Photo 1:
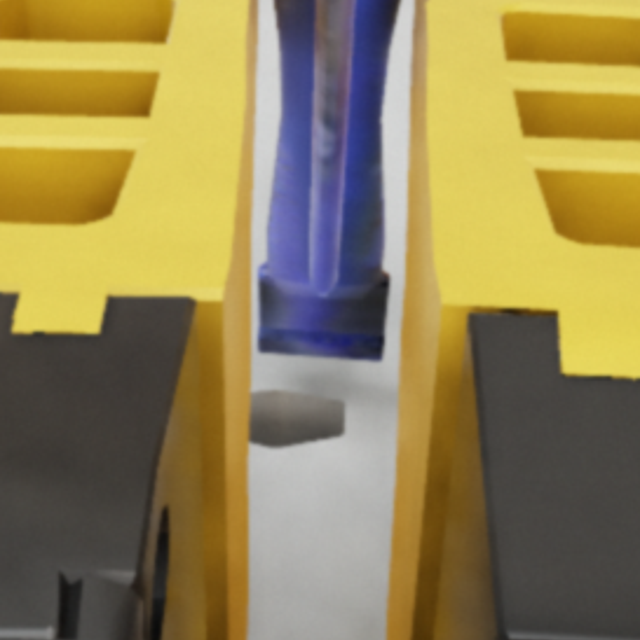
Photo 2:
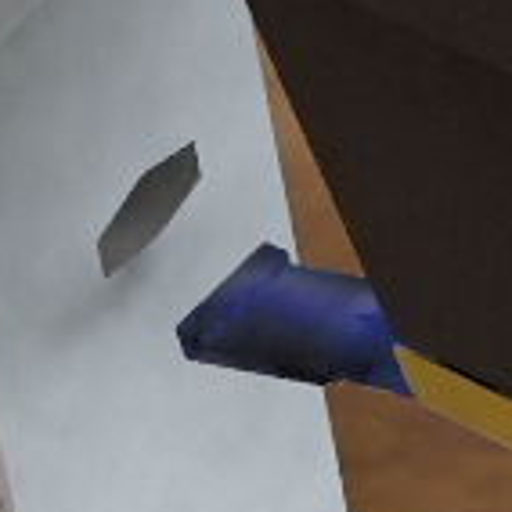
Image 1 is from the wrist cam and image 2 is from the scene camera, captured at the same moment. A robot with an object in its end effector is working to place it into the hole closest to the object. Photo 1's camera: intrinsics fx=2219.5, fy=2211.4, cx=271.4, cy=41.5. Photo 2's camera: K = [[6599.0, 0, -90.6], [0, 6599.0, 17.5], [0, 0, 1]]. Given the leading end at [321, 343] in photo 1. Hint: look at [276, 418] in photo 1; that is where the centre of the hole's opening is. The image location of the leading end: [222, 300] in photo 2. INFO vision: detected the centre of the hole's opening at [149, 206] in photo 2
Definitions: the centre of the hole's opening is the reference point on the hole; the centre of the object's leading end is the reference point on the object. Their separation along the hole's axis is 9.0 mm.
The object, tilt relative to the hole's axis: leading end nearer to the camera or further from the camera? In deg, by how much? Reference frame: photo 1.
9.0° further

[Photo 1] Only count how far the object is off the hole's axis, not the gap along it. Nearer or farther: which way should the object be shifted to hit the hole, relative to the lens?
Nearer

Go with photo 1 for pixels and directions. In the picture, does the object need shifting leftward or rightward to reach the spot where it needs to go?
It needs shifting leftward.

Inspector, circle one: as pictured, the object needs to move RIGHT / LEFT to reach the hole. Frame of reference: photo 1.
Left

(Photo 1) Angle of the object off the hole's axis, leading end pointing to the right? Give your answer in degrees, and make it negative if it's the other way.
-0.7

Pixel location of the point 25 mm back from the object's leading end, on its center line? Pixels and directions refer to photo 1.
[326, 215]

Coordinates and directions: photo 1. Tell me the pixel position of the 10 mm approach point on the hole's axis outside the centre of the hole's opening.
[275, 359]

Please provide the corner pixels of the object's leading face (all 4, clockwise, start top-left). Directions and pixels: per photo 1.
[260, 323], [384, 332], [382, 363], [257, 353]

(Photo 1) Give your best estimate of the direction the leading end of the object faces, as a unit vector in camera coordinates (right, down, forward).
[0.00, 0.53, 0.85]

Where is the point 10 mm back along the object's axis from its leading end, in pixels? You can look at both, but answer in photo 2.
[330, 323]

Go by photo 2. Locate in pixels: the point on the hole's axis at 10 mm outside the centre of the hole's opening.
[259, 244]

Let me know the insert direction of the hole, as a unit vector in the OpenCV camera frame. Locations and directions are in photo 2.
[-0.79, -0.26, 0.56]

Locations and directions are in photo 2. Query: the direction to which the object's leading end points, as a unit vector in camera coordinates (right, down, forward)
[-0.74, -0.14, 0.66]

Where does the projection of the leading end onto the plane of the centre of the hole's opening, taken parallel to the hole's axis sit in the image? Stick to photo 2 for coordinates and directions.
[123, 265]

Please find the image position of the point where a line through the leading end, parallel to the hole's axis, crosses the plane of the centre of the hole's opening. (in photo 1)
[320, 396]

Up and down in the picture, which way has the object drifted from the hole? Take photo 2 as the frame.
Down

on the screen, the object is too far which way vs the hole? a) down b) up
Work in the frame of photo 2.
a
